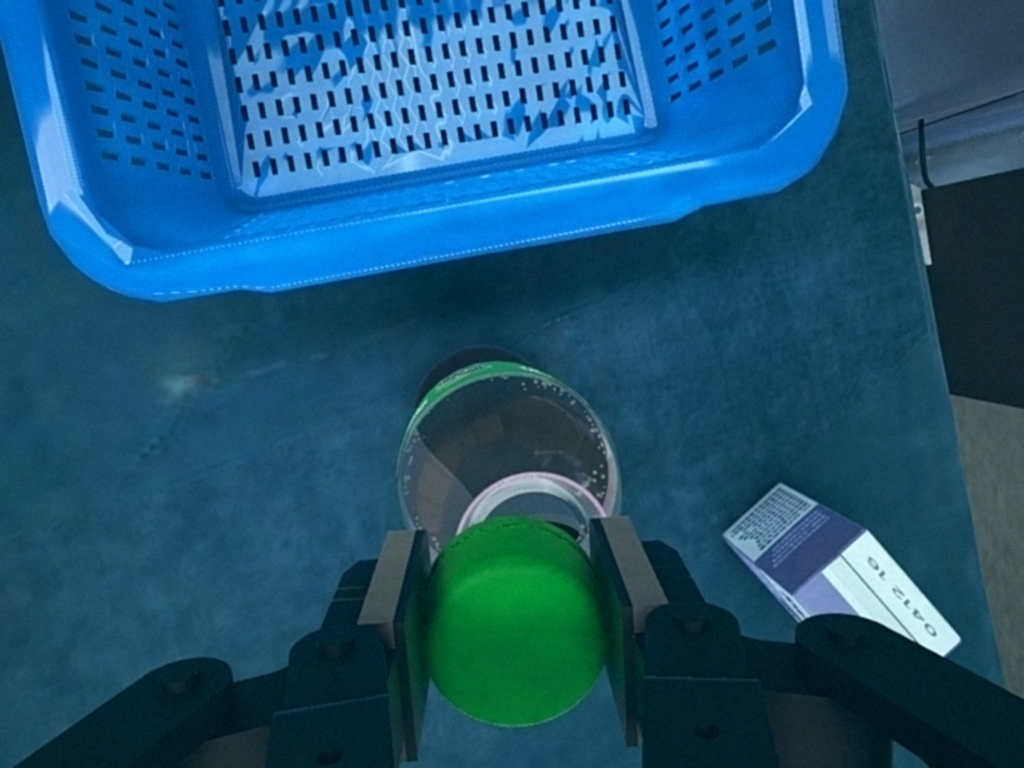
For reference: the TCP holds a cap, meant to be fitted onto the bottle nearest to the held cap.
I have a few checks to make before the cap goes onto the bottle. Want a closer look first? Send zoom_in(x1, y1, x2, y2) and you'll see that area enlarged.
zoom_in(310, 368, 710, 768)
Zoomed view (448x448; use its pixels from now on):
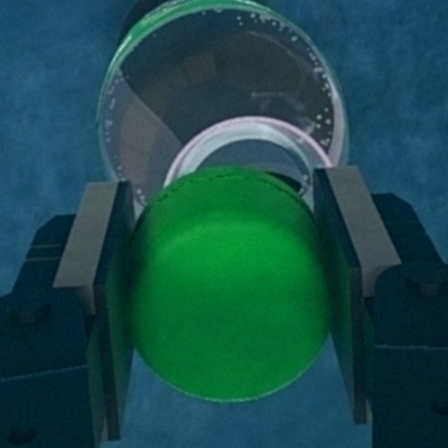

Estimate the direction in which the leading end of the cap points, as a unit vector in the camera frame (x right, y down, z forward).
[-0.03, -0.22, 0.97]

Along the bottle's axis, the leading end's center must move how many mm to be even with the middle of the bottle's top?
9.0 mm

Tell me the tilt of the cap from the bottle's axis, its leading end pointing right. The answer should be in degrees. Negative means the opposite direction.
5

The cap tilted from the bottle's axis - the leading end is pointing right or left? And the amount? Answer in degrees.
Right, 5 degrees

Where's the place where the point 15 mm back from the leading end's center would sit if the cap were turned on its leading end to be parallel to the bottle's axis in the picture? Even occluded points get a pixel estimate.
[235, 294]

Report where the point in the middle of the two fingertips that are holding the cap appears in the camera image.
[227, 247]

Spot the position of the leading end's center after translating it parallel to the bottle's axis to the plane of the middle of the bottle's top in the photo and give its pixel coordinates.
[221, 238]

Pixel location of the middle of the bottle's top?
[262, 235]

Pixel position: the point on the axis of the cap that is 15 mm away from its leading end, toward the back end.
[230, 306]

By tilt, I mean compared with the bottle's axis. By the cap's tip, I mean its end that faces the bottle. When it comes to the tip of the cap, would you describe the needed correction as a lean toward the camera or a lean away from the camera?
Away

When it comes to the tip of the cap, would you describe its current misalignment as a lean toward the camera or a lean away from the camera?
Toward

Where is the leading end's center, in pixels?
[226, 257]

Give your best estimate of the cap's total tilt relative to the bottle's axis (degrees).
7 degrees
